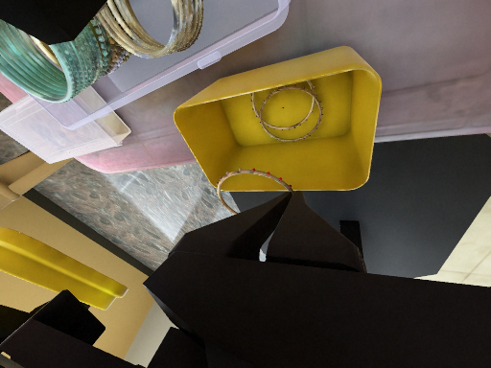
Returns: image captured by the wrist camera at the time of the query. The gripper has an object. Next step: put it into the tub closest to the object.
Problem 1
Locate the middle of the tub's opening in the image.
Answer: [267, 149]
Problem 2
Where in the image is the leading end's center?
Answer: [256, 199]
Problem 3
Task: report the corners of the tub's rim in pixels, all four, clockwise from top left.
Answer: [169, 110], [382, 62], [364, 188], [215, 189]
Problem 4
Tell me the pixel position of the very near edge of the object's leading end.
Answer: [266, 169]
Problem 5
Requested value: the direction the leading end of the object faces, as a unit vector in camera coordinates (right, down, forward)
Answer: [0.27, -0.71, 0.64]
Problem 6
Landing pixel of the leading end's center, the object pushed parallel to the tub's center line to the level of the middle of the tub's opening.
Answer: [265, 170]
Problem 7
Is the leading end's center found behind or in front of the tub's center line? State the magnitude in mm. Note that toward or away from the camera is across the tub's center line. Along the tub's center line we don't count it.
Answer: behind, 19 mm
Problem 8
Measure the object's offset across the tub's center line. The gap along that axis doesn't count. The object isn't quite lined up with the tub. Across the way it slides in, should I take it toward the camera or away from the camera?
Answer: toward
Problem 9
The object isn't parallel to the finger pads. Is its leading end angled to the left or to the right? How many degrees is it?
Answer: Can't tell exactly from this view: probably between 22° left and 42° right. A closer look or another angle would help.
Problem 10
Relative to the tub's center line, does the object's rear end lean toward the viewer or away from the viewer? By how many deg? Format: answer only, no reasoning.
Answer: away, 1°
